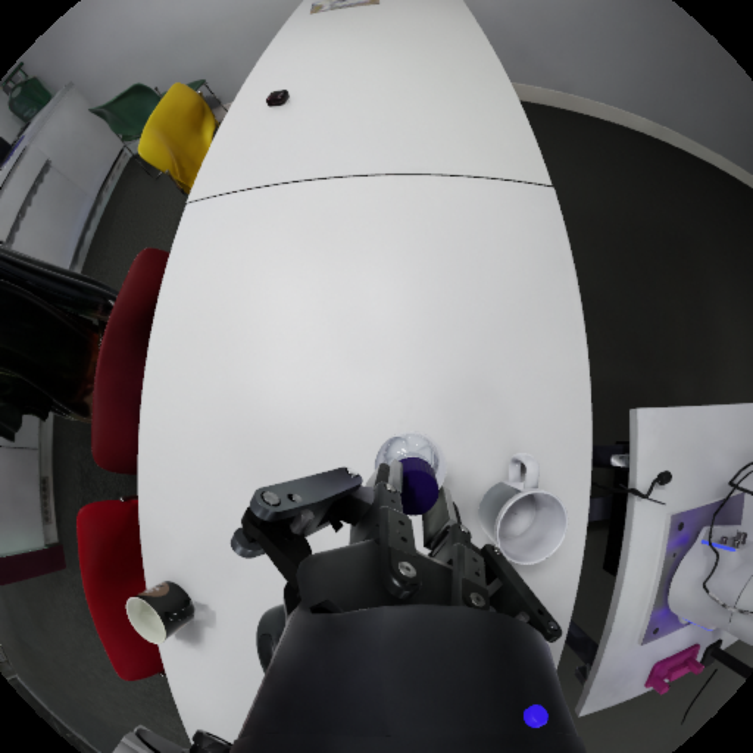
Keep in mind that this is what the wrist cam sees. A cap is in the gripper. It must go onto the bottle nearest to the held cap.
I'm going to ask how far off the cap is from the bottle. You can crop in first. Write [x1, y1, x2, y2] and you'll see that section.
[340, 410, 490, 560]
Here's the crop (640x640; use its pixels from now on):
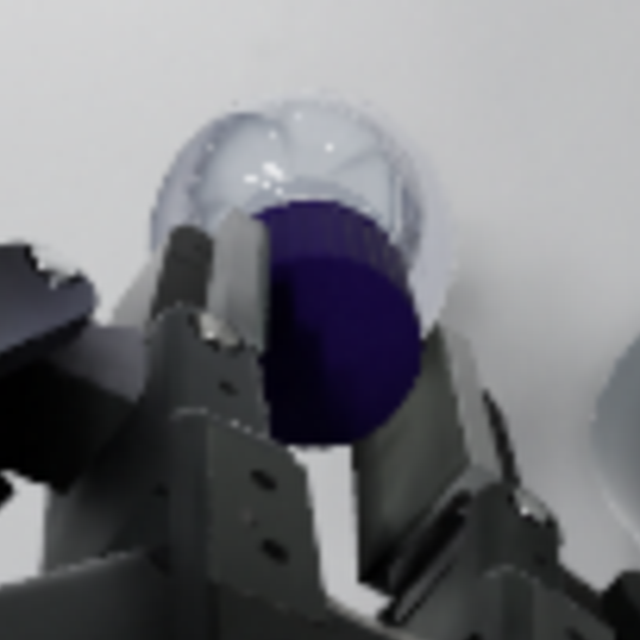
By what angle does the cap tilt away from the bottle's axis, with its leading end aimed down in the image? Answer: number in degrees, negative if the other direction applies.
-14
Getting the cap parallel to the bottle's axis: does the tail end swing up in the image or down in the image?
Up
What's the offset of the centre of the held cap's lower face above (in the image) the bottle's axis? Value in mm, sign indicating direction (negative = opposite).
0.4
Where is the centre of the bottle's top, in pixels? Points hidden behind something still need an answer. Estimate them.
x=305, y=266
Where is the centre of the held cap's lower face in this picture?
x=306, y=289
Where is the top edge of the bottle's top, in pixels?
x=305, y=176
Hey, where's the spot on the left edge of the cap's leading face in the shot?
x=205, y=290
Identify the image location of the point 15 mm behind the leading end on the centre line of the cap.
x=311, y=328
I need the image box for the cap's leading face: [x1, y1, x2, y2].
[206, 195, 406, 378]
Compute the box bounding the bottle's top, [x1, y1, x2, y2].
[215, 177, 395, 353]
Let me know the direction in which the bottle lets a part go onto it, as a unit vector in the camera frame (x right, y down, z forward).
[0.09, 0.17, 0.98]
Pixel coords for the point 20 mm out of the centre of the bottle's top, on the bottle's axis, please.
x=307, y=280
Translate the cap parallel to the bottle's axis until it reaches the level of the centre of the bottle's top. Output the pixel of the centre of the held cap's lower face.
x=303, y=263
